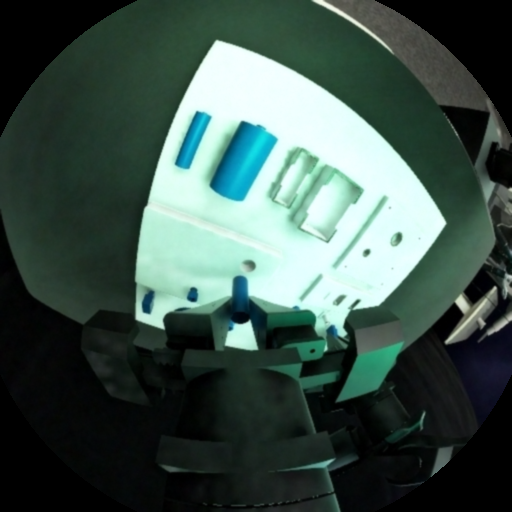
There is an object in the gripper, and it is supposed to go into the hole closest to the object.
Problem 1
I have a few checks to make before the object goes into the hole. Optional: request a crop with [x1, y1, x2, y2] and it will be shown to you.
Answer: [210, 230, 320, 340]
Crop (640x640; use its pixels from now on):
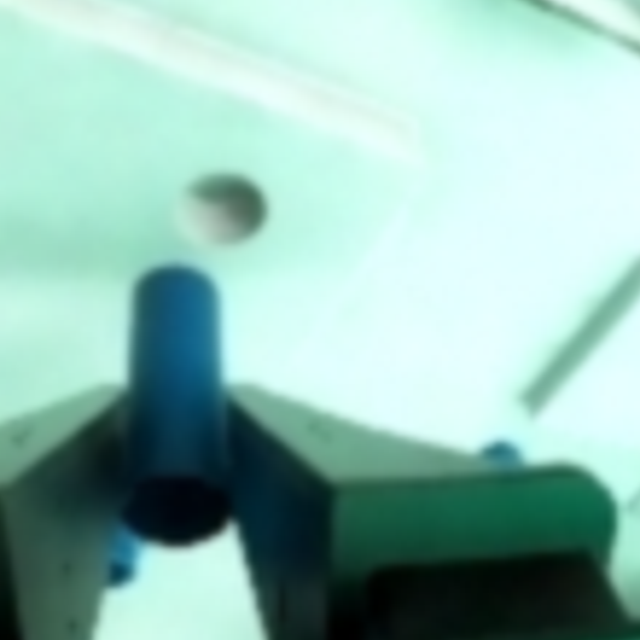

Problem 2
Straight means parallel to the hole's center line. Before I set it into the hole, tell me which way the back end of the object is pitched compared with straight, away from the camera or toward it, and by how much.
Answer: Toward the camera by 4°

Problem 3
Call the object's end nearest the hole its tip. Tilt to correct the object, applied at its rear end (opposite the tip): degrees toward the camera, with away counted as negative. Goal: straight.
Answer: -4°

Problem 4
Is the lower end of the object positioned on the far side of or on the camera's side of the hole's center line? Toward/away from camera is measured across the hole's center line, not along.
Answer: Far side

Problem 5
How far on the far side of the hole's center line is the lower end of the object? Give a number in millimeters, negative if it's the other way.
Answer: 5.6
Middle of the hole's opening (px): (220, 211)
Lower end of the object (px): (175, 299)
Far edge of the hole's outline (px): (220, 247)
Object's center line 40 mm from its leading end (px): (175, 468)
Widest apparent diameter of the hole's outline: 92 px
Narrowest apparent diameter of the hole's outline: 73 px
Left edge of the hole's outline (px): (173, 212)
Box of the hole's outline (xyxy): [174, 174, 266, 246]
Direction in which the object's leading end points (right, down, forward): [-0.06, -0.51, 0.85]
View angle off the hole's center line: 38 deg
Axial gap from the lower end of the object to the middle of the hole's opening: 17.1 mm
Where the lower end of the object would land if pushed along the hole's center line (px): (174, 236)
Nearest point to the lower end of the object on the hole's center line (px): (223, 273)
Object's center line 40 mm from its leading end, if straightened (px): (178, 481)
